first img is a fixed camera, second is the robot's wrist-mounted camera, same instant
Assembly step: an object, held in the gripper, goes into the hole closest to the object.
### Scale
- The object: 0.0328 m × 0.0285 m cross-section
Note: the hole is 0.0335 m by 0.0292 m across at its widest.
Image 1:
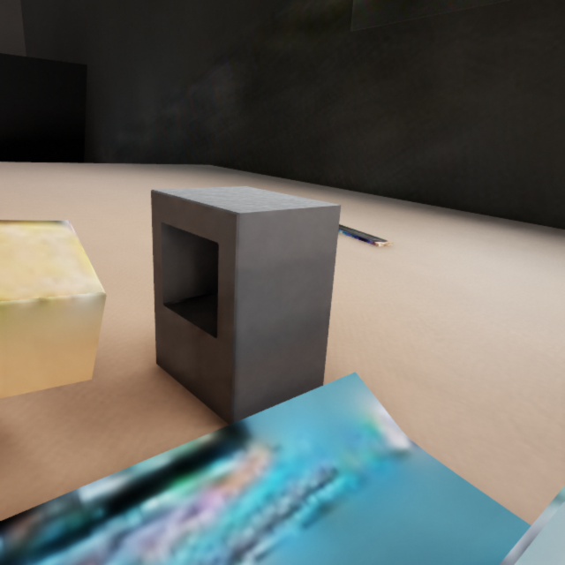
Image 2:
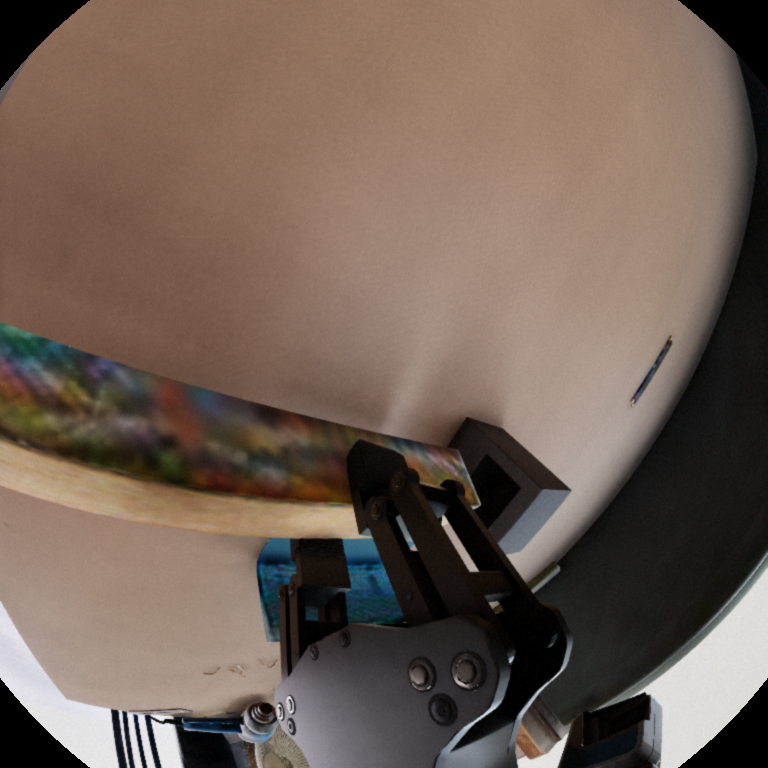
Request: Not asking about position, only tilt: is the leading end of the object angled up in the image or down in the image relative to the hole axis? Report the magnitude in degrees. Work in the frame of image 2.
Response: Up, 1°
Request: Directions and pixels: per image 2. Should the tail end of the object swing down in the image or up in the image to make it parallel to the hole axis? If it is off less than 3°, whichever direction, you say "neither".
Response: neither
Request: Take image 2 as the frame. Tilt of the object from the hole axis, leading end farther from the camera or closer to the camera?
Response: Farther
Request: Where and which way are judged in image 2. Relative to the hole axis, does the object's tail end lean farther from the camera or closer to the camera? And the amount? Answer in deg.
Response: Closer, 5°
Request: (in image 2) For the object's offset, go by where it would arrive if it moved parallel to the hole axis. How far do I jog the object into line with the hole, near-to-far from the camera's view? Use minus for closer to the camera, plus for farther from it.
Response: -0.8 mm
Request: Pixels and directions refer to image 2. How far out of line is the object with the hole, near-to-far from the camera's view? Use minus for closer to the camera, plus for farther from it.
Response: +0.8 mm
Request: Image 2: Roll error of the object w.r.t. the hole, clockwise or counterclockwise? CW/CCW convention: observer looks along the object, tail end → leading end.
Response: Clockwise
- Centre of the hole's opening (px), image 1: [187, 277]
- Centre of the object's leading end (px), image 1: [81, 298]
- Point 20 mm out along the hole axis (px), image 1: [125, 288]
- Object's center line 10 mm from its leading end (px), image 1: [39, 302]
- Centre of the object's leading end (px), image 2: [442, 493]
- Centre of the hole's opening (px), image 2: [484, 494]
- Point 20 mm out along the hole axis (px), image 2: [461, 492]
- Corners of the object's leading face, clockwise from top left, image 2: [409, 482], [457, 448], [481, 505], [426, 534]
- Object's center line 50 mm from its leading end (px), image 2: [355, 487]
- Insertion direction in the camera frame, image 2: [0.79, 0.27, 0.55]
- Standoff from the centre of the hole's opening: 0.0324 m
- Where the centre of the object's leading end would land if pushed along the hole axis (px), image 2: [483, 495]
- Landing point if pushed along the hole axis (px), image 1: [189, 278]
